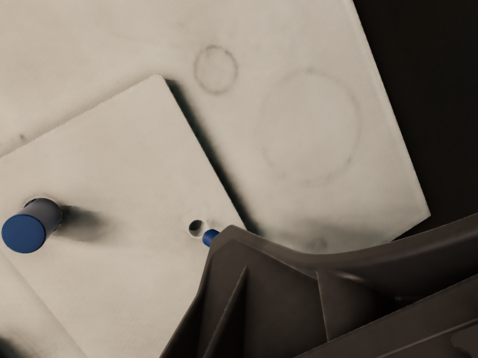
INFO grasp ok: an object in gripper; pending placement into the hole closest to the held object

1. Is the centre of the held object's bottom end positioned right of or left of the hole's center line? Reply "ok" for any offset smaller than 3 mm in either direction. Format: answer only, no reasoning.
ok
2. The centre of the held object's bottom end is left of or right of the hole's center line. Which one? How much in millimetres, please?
0.3 mm right
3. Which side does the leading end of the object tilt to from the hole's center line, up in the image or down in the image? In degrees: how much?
Can't tell exactly from this view: somewhere between 13° up and 41° down. I'd look again from closer, or from another side.
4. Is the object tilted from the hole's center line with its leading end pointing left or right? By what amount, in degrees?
Can't tell exactly from this view: probably between 40° left and 12° right. A closer look or another angle would help.
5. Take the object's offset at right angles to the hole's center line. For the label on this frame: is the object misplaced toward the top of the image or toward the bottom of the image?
Top
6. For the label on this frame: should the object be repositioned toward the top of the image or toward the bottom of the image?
Bottom
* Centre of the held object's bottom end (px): (210, 237)
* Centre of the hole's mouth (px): (197, 228)
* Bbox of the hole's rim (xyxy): [189, 220, 206, 236]
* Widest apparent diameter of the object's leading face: 18 px
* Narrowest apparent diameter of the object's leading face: 16 px
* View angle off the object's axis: 27°
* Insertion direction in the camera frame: [-0.25, -0.22, 0.94]
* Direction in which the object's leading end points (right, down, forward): [-0.45, -0.20, 0.87]
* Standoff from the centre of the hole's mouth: 33.4 mm
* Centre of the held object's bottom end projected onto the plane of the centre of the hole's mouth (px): (198, 221)
